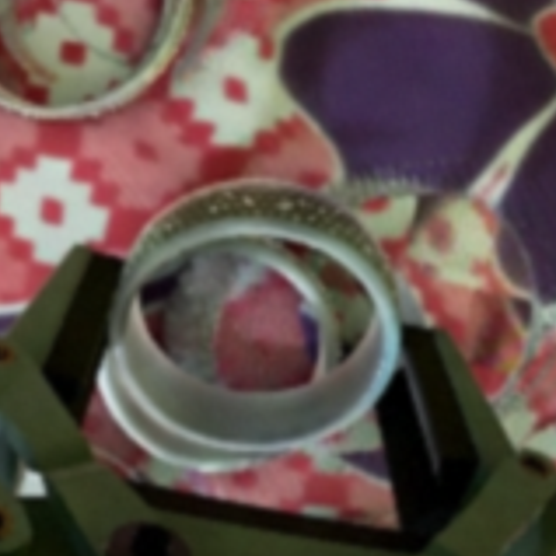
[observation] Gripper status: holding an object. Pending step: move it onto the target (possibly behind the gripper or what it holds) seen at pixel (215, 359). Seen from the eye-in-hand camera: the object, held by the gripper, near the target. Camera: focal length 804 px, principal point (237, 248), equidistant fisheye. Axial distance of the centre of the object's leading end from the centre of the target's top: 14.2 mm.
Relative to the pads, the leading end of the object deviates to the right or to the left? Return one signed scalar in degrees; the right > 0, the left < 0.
0

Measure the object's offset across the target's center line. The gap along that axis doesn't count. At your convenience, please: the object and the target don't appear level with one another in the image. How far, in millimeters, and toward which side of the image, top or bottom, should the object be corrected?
Toward the bottom, 19 mm

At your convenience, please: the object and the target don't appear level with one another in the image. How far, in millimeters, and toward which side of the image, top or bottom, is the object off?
Toward the top, 19 mm

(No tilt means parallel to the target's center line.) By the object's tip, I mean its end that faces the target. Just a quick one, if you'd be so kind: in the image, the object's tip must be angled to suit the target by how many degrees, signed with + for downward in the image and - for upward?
+23°

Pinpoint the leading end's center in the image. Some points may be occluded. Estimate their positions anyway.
(256, 300)

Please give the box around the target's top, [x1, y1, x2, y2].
[92, 236, 339, 473]

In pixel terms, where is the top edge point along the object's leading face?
(254, 175)

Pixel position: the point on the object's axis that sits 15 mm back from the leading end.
(254, 338)

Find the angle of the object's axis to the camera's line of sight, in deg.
34°

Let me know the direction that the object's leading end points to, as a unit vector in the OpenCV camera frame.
[0.05, -0.51, 0.86]

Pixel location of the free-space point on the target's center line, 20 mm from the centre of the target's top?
(211, 382)

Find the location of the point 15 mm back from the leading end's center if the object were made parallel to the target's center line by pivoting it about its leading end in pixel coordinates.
(256, 313)

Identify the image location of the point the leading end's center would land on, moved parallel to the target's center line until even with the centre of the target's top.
(256, 289)
